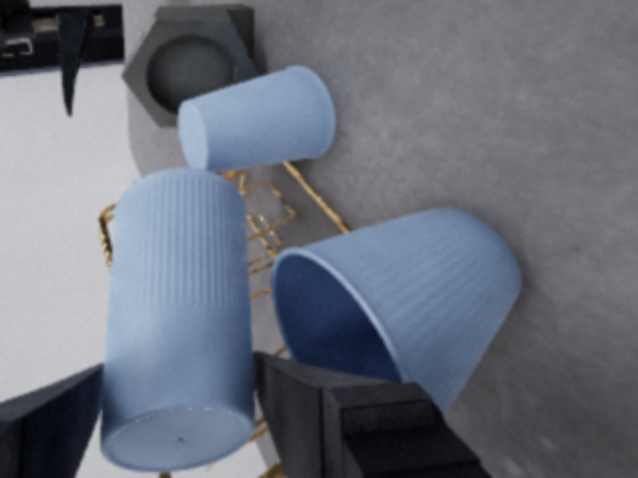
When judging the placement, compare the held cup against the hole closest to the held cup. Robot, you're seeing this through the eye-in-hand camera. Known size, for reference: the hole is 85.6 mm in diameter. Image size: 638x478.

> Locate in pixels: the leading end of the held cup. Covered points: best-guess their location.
(181, 218)
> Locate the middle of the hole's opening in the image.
(192, 78)
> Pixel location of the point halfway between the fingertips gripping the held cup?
(181, 362)
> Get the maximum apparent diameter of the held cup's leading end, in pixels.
132 px
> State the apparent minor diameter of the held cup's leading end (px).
96 px
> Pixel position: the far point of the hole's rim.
(191, 116)
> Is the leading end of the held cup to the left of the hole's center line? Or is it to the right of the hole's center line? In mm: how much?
left, 8 mm
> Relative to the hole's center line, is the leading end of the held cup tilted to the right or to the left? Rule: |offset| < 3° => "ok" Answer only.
ok
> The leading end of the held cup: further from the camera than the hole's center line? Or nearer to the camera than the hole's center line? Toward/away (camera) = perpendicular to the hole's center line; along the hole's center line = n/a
further
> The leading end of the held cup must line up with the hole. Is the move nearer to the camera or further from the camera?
nearer
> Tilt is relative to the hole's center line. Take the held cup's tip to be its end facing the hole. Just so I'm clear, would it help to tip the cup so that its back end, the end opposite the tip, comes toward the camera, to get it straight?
No
